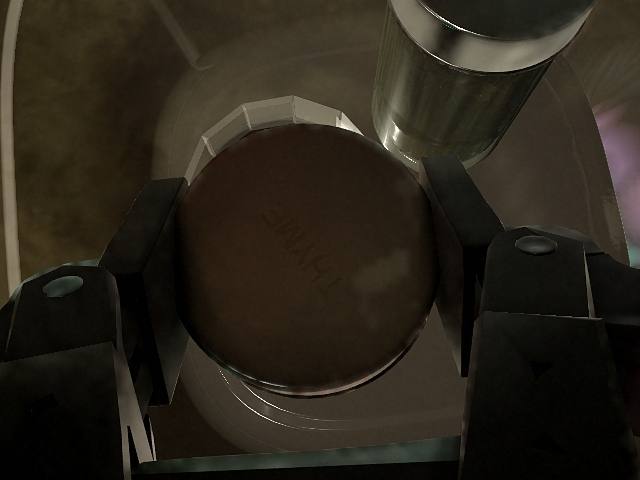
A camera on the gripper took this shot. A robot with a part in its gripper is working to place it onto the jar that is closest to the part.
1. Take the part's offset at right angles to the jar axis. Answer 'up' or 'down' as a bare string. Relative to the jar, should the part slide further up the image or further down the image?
up
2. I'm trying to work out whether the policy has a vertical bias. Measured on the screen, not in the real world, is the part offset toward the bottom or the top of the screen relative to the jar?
Bottom
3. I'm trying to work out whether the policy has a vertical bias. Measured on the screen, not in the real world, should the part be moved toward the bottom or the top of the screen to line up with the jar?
Top
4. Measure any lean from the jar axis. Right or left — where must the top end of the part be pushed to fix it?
It must be pushed to the right.
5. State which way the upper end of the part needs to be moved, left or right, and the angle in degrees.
Right, 2.2 degrees
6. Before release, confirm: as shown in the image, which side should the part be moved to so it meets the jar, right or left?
Left
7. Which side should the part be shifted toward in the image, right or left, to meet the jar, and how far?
Left, 4.7 mm
